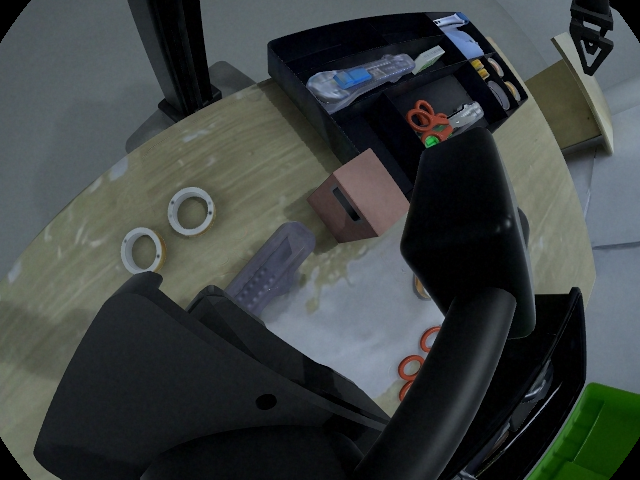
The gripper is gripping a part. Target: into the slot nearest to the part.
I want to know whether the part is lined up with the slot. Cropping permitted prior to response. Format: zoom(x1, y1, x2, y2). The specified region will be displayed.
zoom(210, 120, 460, 370)
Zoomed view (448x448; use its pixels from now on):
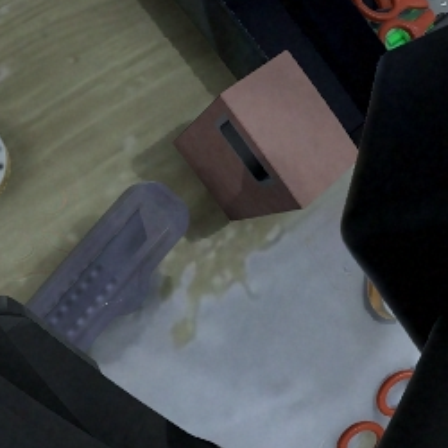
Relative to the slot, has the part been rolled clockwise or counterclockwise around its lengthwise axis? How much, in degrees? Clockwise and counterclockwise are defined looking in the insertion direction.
15.5° clockwise
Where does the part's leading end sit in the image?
[170, 193]
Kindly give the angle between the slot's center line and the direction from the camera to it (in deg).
65.9
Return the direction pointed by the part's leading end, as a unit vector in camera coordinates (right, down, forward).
[0.62, -0.74, 0.25]
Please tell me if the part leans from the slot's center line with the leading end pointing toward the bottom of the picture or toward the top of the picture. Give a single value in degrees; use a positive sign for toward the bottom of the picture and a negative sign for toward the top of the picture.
-11.0
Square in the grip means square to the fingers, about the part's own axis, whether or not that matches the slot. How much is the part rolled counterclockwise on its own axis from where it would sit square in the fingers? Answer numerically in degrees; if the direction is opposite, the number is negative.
-1.5
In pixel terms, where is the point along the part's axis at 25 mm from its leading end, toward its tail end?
[120, 252]
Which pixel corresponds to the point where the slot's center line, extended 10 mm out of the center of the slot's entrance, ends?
[221, 169]
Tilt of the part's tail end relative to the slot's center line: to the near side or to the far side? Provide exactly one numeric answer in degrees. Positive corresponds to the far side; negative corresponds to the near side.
-0.5
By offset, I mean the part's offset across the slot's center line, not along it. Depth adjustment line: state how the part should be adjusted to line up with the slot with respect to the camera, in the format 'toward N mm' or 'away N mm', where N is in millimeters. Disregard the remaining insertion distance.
toward 7.1 mm
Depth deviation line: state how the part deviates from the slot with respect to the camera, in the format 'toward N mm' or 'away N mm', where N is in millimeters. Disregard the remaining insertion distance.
away 7.1 mm
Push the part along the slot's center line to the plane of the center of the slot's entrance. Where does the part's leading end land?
[230, 148]
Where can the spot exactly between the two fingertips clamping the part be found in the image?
[16, 375]
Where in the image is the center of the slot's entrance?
[243, 152]
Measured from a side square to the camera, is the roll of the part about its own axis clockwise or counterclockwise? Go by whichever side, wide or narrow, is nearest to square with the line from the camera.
Clockwise
